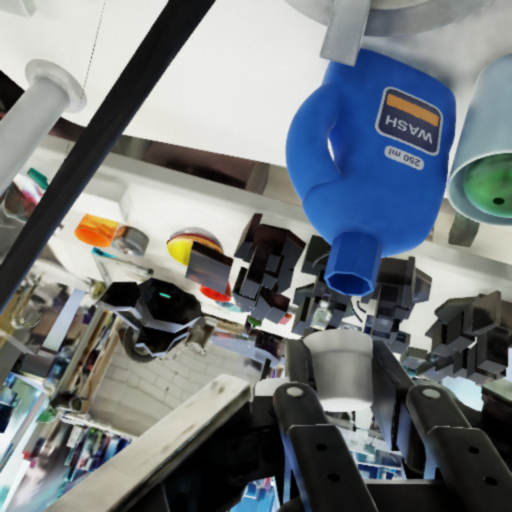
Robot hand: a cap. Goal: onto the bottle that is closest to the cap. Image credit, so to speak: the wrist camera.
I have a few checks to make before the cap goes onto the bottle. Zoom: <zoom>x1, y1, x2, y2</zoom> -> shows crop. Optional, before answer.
<zoom>220, 240, 420, 440</zoom>
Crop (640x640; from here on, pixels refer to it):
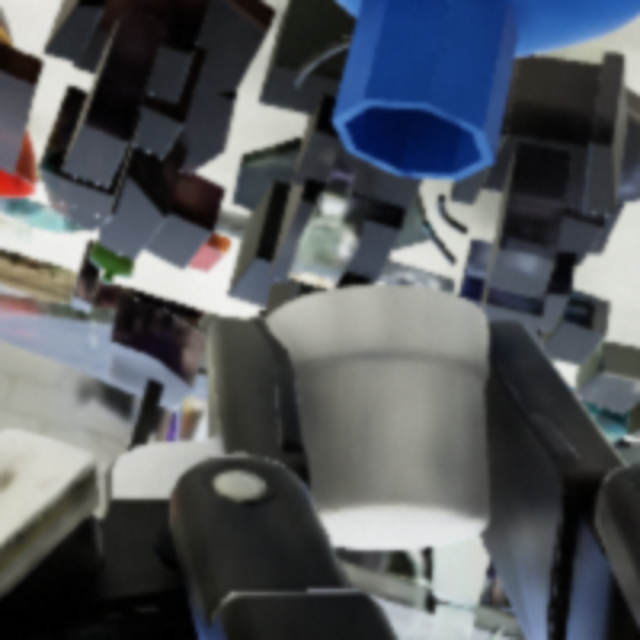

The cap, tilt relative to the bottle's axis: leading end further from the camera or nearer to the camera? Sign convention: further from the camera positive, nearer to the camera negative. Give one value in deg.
0.7

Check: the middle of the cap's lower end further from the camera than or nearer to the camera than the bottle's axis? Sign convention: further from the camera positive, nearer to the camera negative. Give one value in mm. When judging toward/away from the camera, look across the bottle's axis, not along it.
0

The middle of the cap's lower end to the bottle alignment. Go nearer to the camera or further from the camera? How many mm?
0 mm

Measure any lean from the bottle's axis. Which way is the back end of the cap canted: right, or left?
It's canted right.

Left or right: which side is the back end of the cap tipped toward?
Right

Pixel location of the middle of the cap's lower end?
(373, 325)

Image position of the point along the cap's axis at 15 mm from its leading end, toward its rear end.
(383, 455)

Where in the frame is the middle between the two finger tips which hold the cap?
(364, 391)

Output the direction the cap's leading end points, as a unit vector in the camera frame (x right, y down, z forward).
[0.03, -0.85, 0.52]

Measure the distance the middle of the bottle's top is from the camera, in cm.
17.9 cm

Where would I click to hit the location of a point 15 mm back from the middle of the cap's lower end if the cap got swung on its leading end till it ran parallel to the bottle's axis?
(346, 450)

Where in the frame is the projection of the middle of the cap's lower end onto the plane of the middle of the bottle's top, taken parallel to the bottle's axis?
(413, 142)

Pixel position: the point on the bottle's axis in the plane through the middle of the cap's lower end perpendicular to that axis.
(372, 324)
